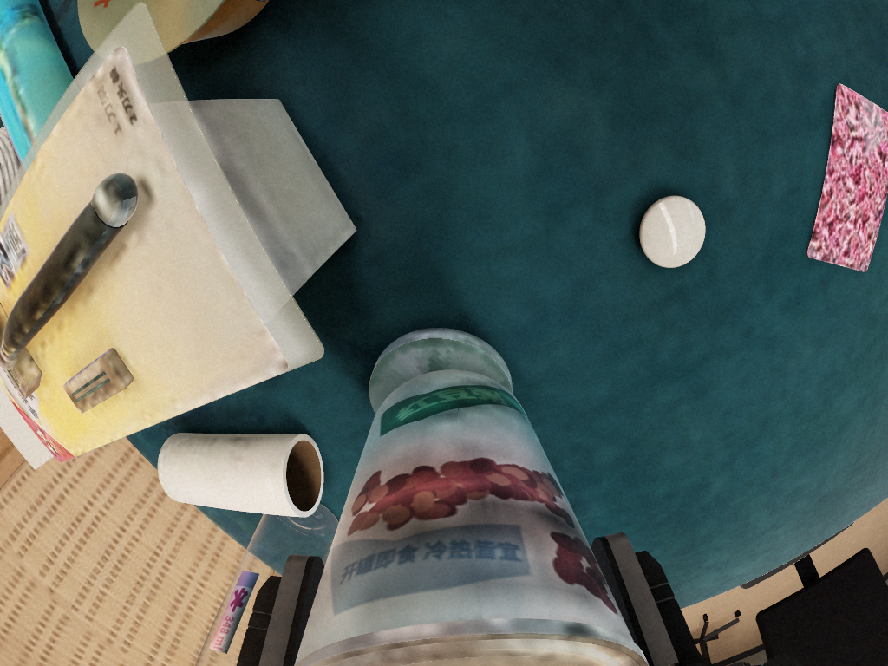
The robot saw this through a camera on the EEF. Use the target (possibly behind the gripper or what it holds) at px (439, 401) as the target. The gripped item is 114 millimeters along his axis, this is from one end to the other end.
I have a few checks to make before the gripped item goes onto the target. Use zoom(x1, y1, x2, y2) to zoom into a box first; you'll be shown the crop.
zoom(170, 176, 660, 666)
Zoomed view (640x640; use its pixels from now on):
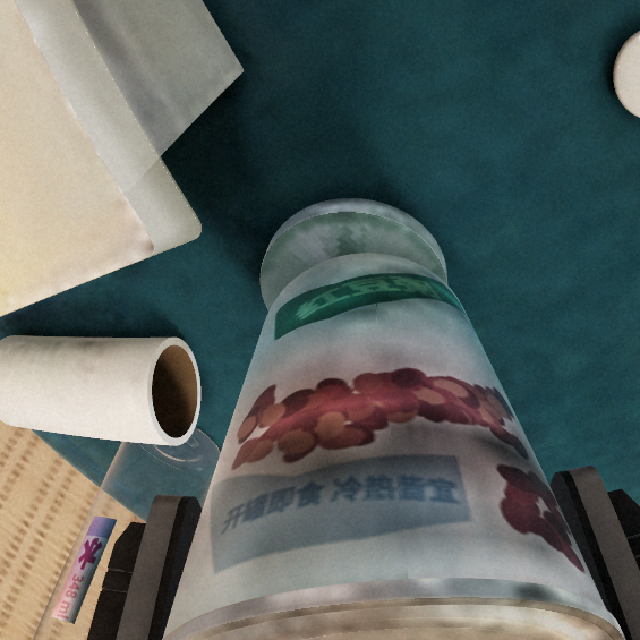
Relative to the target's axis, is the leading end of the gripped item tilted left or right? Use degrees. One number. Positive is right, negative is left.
-4
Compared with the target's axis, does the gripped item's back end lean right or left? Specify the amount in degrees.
Right, 4°
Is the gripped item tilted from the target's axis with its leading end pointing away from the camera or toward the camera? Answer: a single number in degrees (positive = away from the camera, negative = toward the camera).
+18
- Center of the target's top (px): (352, 293)
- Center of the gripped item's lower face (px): (366, 353)
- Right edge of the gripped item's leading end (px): (469, 360)
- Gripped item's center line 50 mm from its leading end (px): (374, 455)
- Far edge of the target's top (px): (345, 359)
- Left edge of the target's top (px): (258, 281)
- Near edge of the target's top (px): (361, 211)
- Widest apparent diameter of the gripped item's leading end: 211 px
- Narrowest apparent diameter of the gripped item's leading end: 184 px
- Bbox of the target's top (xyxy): [259, 211, 448, 360]
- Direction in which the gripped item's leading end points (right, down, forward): [-0.02, -0.21, 0.98]
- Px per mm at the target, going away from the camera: 2.2
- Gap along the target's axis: 30 mm
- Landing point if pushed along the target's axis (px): (372, 293)
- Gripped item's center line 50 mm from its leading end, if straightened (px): (351, 496)
